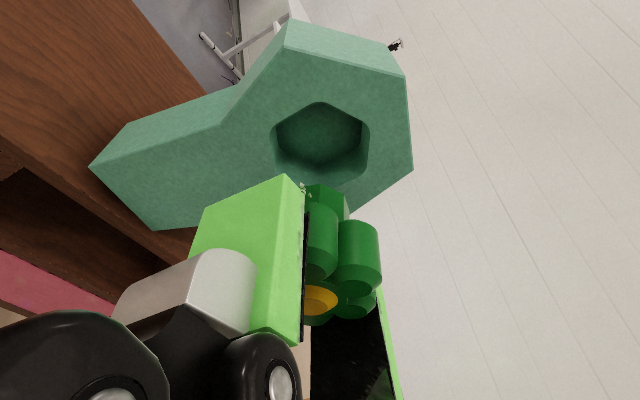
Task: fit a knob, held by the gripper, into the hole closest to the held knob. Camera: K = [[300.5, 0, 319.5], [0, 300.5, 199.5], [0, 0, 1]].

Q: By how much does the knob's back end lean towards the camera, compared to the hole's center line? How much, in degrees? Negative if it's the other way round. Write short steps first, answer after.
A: If it were straight, the knob would be seen about 44° from end-on
It's seen about 47° from end-on
Its back end leans 47 - 44 = 3° further from the camera, so its leading end points nearer to the camera
Answer: -3
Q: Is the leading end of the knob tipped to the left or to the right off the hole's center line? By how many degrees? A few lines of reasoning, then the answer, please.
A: Leading end at [316, 206]
30 mm back along its center line: [309, 292]
If it were straight, that would be at [318, 289]
The difference has a component of 9.9 px to the left
At about 3.9 px/mm, that's 9.9 / 3.9 = 2.5 mm
Its back end leans asin(2.5 / 30) = 5° that way, so its leading end points to the right
Answer: right, 5°
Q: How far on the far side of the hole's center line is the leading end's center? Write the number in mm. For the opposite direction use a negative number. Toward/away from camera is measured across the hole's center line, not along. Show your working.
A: Leading end at [316, 206], hole at [320, 152]
Gap along the axis ≈ 30.9 mm
Pushed straight in, it lands at [315, 153]
Its miss has a component of 0.9 px further from the camera
Scale that way ≈ 2.09 px/mm
Offset = 0.9 / 2.09 = 0.4 mm
Answer: +0.4
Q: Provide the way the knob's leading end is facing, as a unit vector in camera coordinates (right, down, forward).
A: [0.06, -0.72, 0.69]
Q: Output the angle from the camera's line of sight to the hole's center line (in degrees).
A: 34°
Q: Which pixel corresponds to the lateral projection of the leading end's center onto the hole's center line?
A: [322, 205]
